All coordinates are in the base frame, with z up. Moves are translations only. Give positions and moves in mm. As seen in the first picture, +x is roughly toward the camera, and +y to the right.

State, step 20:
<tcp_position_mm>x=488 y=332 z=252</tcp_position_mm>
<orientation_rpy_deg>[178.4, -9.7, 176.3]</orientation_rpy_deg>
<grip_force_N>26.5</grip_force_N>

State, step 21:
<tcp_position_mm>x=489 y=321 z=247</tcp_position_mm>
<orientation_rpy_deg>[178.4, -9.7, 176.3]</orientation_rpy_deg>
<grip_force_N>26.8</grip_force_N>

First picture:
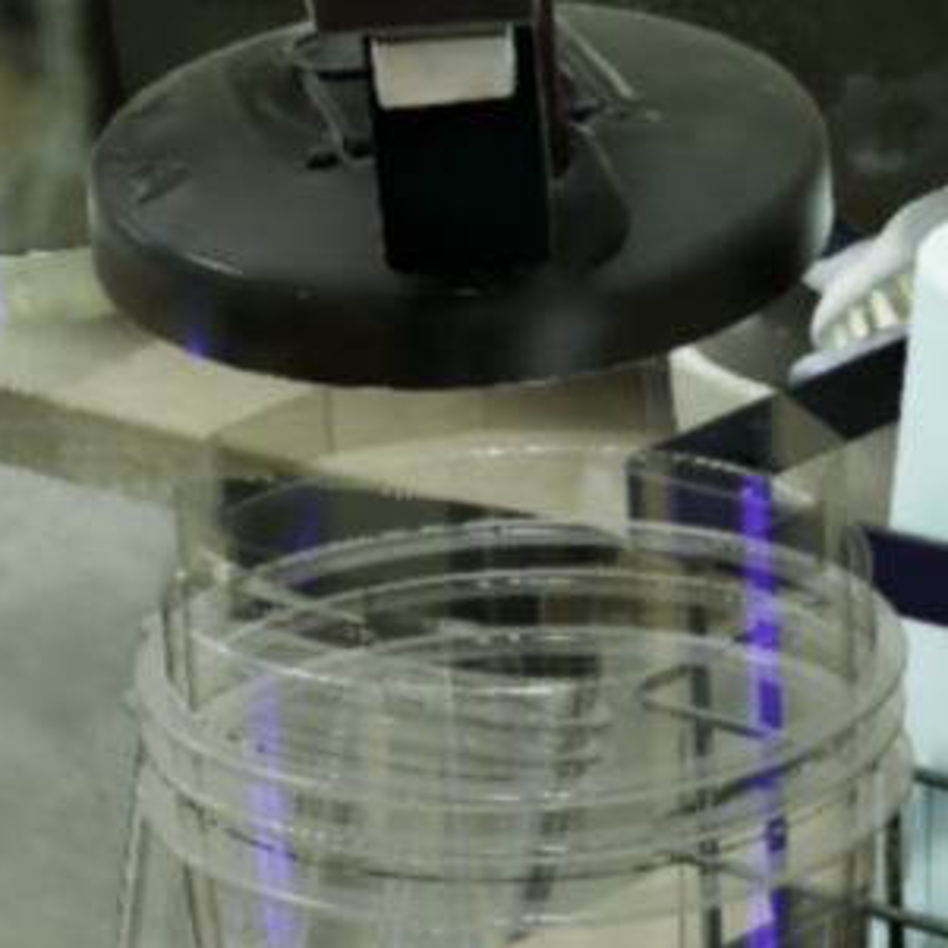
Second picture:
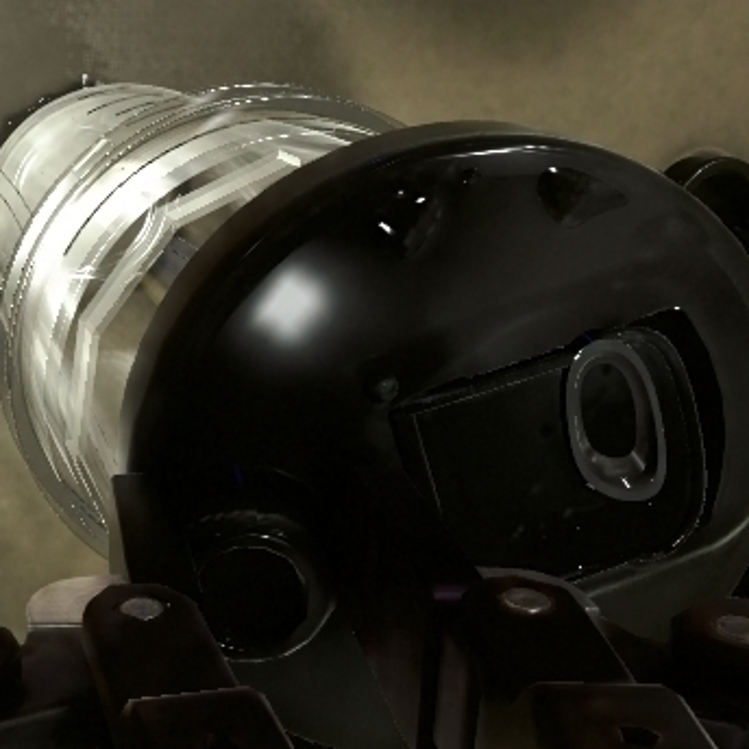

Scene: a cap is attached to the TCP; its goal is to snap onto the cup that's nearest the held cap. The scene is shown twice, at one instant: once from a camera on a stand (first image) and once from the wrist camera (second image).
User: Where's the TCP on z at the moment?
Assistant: 247
